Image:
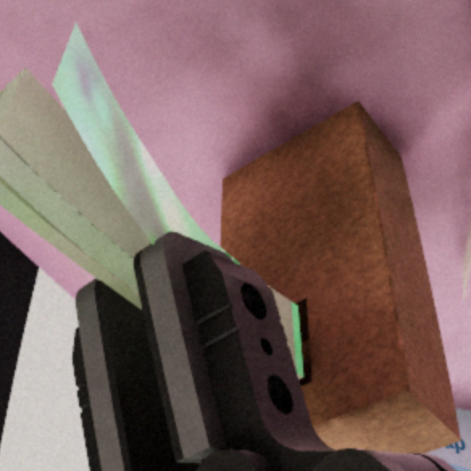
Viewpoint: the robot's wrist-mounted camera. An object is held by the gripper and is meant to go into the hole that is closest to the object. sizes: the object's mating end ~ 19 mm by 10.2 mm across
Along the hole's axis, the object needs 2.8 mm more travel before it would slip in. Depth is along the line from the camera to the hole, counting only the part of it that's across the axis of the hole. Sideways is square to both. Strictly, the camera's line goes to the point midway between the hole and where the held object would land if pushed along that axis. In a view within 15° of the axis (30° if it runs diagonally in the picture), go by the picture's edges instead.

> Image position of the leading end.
(282, 349)
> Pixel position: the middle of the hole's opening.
(283, 349)
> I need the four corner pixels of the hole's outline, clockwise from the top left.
(258, 321), (306, 298), (312, 381), (259, 403)
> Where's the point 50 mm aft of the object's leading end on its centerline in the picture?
(109, 209)
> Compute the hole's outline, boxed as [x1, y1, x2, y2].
[258, 298, 312, 403]
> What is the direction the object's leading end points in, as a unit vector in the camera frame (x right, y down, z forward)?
[0.60, 0.51, 0.62]
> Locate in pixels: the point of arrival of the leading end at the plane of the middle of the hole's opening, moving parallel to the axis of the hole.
(290, 355)
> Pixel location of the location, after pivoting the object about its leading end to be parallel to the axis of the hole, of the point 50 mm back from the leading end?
(111, 210)
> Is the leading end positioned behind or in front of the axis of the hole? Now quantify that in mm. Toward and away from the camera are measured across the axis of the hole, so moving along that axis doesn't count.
In front, 2.8 mm
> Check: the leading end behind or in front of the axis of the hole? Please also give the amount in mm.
In front, 2.8 mm
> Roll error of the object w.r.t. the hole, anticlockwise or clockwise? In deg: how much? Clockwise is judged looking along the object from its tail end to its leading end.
Anticlockwise, 2 degrees
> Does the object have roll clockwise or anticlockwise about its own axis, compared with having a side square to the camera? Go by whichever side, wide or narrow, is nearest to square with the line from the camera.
Clockwise
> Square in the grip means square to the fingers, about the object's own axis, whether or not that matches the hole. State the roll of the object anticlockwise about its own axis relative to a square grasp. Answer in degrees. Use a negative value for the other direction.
1
